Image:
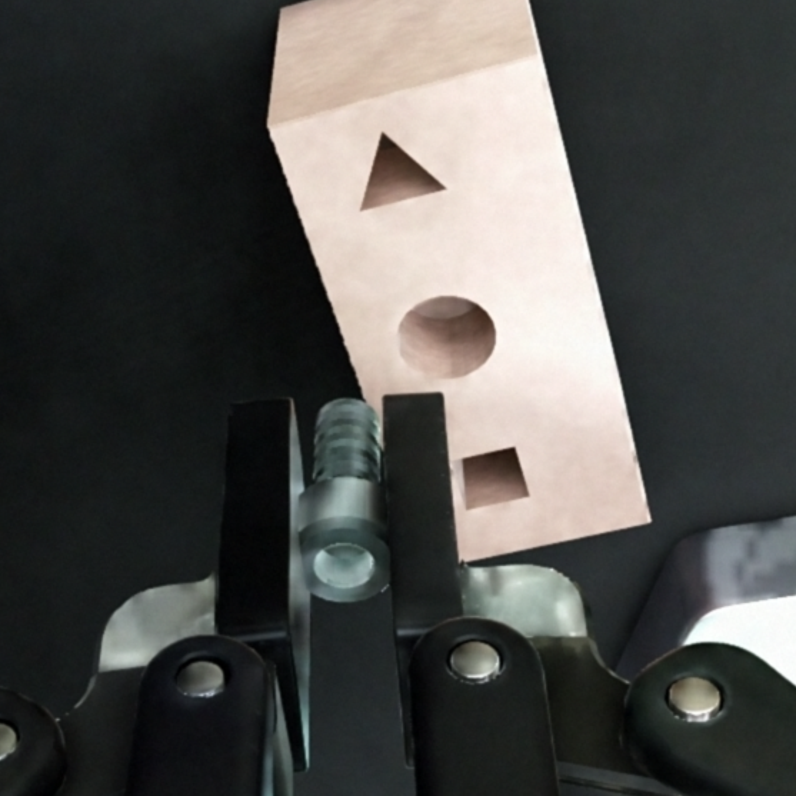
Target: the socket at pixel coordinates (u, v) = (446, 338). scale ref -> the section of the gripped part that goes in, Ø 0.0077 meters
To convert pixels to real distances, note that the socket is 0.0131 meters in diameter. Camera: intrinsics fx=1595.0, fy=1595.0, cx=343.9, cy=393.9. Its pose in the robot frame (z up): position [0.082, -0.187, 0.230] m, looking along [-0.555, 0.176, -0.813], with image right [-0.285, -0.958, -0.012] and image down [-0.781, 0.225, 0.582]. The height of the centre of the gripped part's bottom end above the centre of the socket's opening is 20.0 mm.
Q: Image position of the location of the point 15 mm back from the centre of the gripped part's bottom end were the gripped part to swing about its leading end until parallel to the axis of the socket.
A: [346, 502]
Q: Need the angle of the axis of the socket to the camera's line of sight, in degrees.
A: 34
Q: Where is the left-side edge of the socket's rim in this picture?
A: [396, 339]
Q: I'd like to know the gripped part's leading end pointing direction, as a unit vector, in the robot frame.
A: [0.03, -0.01, -1.00]
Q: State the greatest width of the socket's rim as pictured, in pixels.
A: 101
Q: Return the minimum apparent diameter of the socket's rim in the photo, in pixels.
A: 83
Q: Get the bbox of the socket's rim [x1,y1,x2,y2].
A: [396, 295, 496, 379]
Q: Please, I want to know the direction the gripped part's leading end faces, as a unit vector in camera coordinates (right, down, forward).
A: [0.02, -0.61, 0.80]
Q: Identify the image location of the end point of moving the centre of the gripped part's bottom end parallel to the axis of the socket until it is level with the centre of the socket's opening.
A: [349, 332]
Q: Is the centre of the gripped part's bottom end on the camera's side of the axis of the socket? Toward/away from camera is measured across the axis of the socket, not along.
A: yes
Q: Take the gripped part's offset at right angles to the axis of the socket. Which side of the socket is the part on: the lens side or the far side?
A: the lens side
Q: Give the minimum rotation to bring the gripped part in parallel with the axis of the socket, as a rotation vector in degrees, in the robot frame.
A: [1, 2, 0]
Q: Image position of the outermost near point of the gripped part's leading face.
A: [346, 398]
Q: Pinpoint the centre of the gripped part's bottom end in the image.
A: [347, 423]
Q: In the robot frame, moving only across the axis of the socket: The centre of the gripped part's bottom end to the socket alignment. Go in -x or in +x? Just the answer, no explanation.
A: -x
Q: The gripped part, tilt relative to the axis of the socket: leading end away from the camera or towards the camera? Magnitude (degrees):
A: 2° towards
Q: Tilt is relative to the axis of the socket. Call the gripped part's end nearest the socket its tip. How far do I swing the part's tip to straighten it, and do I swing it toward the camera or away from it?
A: 2°, away from the camera
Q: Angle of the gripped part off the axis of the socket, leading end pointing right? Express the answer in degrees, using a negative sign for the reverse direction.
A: 0
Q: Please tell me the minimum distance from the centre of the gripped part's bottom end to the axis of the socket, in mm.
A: 12.8
